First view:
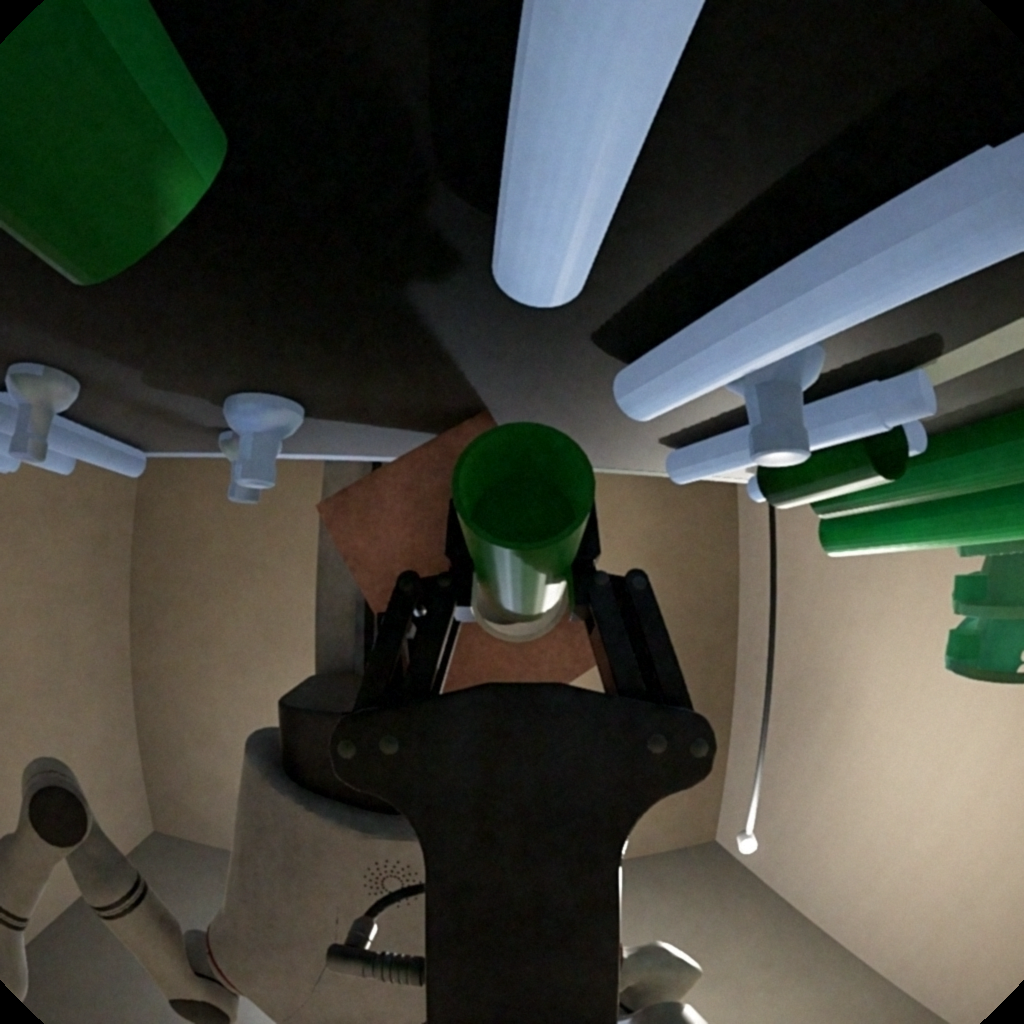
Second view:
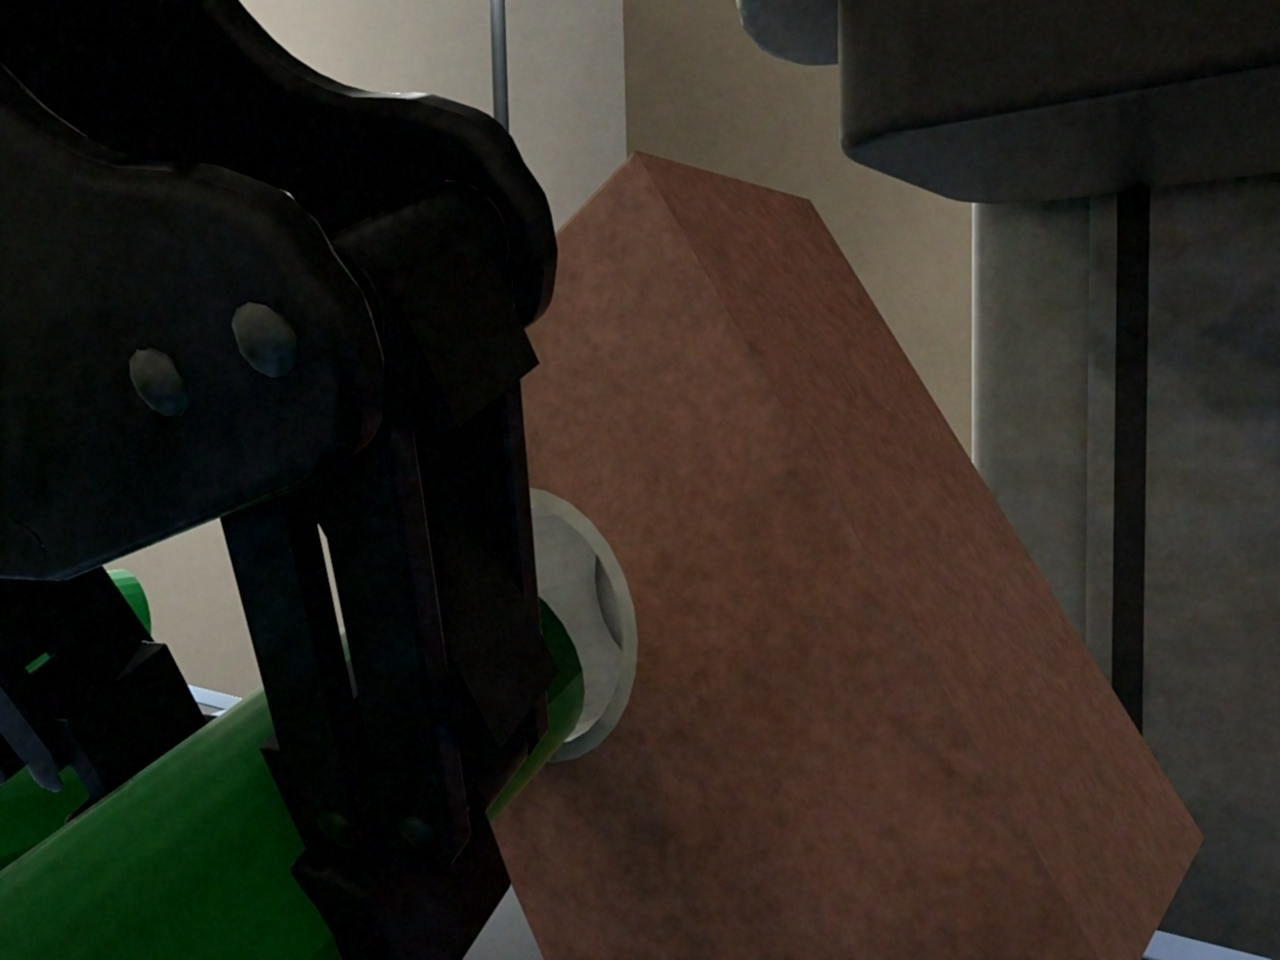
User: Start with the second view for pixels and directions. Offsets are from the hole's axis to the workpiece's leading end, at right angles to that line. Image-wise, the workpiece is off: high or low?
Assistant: Low
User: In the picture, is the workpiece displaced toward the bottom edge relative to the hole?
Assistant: Yes
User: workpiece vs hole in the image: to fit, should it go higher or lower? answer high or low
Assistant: high
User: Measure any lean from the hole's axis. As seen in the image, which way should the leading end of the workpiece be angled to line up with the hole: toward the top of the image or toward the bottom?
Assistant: bottom
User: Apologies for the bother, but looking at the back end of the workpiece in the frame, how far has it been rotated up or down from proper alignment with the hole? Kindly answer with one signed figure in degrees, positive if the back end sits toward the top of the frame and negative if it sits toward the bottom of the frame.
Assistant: -19°
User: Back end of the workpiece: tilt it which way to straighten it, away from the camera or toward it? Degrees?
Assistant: Away from the camera, 4°
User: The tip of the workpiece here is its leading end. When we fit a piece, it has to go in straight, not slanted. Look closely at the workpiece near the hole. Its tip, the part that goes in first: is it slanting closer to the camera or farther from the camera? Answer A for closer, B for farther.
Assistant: B
